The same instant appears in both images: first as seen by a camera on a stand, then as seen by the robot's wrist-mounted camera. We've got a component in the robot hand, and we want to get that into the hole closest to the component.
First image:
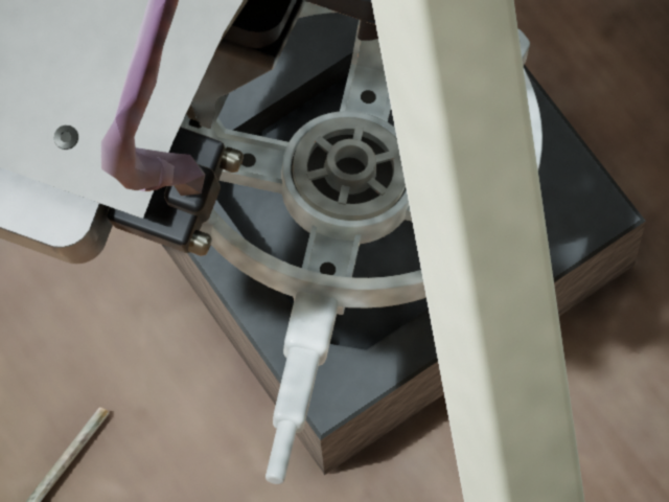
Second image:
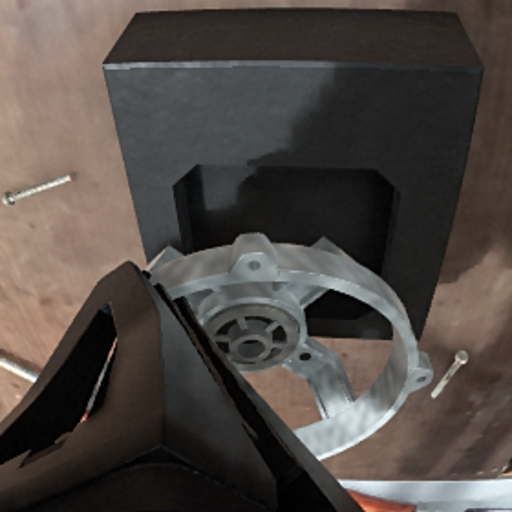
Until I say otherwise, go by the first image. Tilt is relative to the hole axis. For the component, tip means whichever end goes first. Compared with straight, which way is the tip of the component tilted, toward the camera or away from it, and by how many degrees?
Toward the camera, 10.3°
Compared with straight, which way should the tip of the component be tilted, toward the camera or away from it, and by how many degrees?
Away from the camera, 10.3°
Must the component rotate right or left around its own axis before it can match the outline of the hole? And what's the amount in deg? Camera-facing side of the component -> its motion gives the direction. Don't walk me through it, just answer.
1.3 degrees right
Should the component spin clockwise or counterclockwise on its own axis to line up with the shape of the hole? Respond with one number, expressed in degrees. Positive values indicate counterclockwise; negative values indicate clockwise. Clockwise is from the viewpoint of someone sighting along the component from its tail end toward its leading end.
1.3
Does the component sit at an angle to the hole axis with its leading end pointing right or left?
Left
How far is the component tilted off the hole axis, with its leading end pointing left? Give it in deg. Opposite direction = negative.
6.0
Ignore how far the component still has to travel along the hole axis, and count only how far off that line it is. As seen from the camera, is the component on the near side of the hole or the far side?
near
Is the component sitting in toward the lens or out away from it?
in
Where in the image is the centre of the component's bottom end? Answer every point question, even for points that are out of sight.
(347, 186)
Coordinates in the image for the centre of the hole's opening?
(372, 189)
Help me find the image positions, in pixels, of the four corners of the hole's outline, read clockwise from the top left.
(187, 159), (405, 18), (559, 220), (338, 368)
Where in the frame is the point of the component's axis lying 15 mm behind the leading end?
(352, 155)
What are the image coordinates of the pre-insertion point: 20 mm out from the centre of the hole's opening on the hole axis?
(371, 162)
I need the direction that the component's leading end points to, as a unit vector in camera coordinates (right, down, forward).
[-0.07, 0.48, 0.87]
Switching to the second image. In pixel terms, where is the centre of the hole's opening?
(285, 251)
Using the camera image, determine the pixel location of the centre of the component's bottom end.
(248, 316)
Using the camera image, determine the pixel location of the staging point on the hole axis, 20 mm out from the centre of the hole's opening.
(280, 299)
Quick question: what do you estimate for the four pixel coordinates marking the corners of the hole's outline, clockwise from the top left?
(168, 163), (404, 170), (378, 321), (193, 310)
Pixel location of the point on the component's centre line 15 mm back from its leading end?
(251, 354)
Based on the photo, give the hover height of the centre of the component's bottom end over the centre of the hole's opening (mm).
24.6
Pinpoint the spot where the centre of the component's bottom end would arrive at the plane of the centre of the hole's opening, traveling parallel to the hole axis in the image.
(257, 257)
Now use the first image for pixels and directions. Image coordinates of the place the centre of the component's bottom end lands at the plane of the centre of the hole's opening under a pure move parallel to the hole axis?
(349, 219)
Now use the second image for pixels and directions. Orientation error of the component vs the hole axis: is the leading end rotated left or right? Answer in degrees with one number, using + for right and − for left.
-9.9
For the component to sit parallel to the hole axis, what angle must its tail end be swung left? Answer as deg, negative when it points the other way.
9.9
